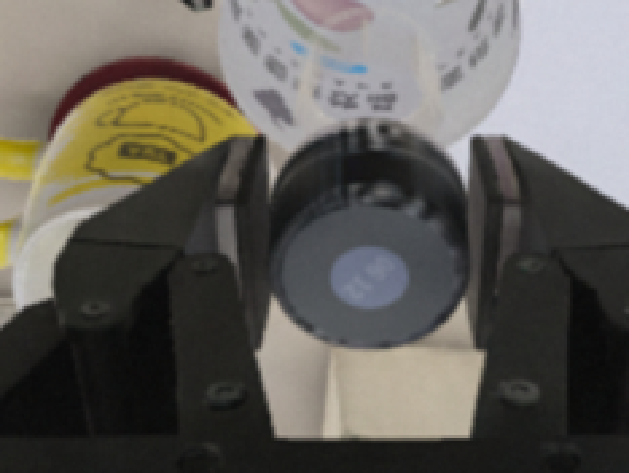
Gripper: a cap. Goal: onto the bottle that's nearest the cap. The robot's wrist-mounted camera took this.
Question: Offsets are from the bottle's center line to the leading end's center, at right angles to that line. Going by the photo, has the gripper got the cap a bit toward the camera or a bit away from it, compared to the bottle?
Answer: A bit away from the camera, 5.1 mm.

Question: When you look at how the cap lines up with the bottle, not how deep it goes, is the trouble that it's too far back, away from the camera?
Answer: Yes
